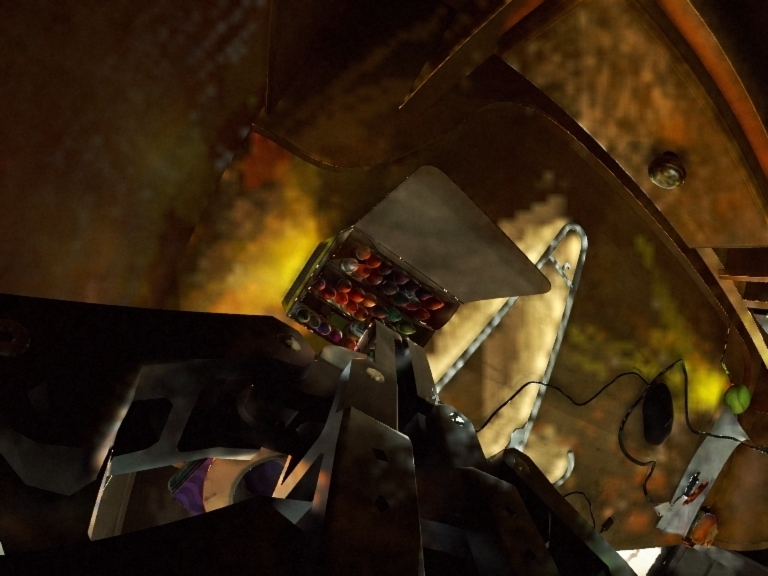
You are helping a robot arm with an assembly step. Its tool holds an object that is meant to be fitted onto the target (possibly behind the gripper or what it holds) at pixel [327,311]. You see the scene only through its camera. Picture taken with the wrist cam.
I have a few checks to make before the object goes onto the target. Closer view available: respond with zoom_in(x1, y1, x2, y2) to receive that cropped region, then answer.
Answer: zoom_in(280, 280, 380, 380)
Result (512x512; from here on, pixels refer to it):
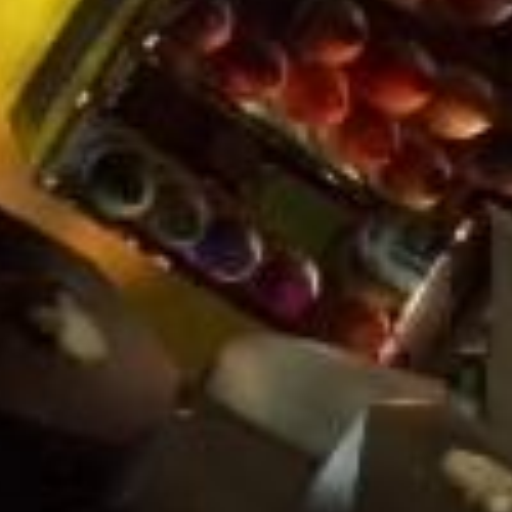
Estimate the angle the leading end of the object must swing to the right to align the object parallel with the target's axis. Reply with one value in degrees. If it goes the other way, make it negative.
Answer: -5.6
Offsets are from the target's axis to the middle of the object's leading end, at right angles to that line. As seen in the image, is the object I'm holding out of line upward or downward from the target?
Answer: upward
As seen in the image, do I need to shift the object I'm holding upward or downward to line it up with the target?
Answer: downward
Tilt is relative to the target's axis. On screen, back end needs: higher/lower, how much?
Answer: Lower, 5.4°
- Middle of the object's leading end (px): [395, 241]
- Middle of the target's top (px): [241, 159]
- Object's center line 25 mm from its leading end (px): [432, 257]
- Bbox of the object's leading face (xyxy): [358, 204, 431, 277]
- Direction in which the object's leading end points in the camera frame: [-0.20, 0.04, 0.98]
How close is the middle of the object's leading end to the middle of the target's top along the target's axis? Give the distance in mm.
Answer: Unclear from nearly end-on: roughly 78 to 109 mm. A look from the side would settle it.
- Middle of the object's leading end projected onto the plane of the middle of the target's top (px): [248, 146]
